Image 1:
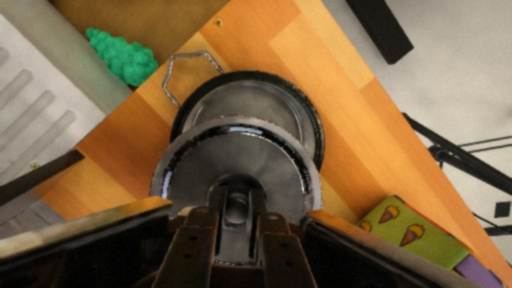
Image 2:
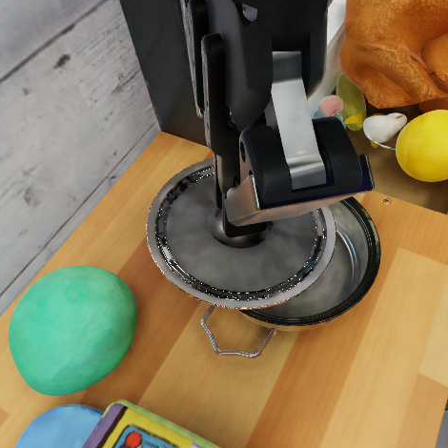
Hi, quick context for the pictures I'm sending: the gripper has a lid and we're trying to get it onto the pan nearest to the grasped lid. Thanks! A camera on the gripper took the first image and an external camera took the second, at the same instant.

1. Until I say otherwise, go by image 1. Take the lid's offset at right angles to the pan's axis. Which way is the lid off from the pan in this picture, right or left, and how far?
Left, 9.1 mm
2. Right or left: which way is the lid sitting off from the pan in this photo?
left
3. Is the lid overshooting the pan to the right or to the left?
left
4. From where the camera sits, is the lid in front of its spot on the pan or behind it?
behind
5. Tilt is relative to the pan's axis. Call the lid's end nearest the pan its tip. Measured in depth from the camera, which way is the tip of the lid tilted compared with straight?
Away from the camera
